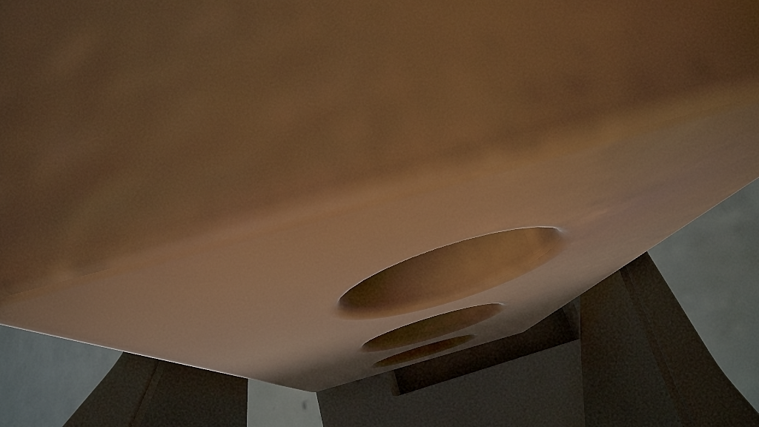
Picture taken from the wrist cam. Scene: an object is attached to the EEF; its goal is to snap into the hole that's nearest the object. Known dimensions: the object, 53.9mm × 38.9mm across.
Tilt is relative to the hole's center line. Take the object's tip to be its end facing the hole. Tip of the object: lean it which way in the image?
Right

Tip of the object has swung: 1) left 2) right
1

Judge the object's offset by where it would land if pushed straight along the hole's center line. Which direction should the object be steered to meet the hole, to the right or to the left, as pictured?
It should be steered to the right.
